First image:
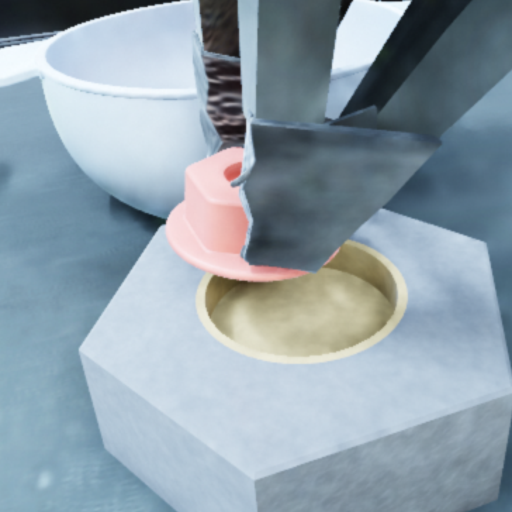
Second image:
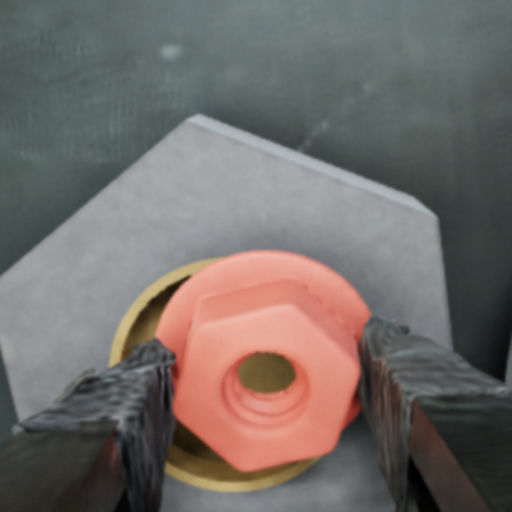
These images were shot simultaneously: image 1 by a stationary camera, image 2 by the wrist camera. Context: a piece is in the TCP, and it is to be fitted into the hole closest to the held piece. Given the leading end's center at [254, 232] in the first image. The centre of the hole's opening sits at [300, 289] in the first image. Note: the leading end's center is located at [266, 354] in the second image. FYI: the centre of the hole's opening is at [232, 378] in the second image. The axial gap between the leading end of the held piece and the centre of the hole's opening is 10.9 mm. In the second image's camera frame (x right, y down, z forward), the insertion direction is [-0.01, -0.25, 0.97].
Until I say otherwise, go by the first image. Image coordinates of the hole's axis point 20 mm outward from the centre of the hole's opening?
[296, 200]

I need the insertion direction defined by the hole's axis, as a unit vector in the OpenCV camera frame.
[0.06, 0.88, 0.47]

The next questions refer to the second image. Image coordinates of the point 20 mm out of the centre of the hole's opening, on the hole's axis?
[226, 423]

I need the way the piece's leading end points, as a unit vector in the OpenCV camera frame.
[-0.01, -0.36, 0.93]

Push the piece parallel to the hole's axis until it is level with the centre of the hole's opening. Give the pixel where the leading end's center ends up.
[267, 335]

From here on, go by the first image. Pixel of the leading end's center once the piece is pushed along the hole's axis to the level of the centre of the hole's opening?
[257, 277]

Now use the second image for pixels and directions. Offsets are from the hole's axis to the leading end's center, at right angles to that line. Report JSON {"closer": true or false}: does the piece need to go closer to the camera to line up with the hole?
{"closer": false}

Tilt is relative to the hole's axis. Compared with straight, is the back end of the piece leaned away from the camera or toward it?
Away from the camera

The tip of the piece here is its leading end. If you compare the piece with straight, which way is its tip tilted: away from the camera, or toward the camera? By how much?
Toward the camera, 7.1 degrees
